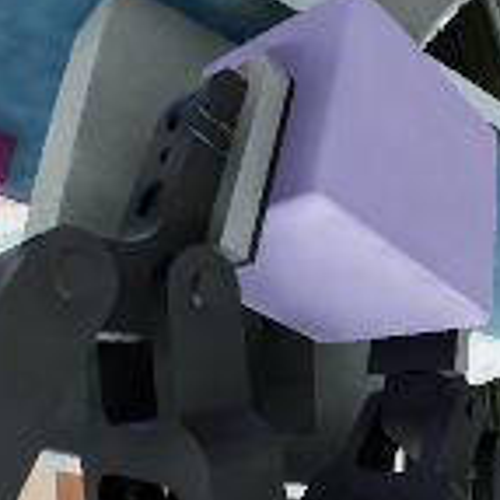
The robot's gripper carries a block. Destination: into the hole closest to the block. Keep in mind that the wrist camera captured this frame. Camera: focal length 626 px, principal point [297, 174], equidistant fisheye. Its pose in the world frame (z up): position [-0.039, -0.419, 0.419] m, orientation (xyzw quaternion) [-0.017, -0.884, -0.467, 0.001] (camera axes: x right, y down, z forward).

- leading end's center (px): [262, 211]
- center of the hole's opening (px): [225, 325]
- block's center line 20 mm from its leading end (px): [328, 191]
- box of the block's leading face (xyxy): [140, 70, 349, 344]
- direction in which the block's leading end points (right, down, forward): [-0.72, 0.25, 0.65]
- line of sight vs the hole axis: 39 deg
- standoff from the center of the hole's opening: 21 mm
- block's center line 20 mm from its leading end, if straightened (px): [321, 173]
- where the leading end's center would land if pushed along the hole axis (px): [211, 244]
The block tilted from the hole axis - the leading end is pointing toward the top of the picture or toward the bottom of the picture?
up
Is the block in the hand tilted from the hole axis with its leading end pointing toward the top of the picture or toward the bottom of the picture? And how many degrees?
11 deg up
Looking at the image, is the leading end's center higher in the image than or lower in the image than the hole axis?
higher
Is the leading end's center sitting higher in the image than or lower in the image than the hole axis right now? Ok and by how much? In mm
19 mm higher
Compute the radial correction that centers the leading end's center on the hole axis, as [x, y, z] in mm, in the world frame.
[-4.0, 3.7, 20.2]
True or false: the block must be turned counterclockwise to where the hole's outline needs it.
True
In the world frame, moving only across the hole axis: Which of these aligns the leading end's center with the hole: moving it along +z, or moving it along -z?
+z
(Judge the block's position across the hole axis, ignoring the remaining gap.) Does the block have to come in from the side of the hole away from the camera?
Yes
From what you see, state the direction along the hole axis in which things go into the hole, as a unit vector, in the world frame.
[0.68, 0.74, 0.00]
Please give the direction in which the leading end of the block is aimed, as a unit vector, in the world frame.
[0.73, 0.66, -0.18]
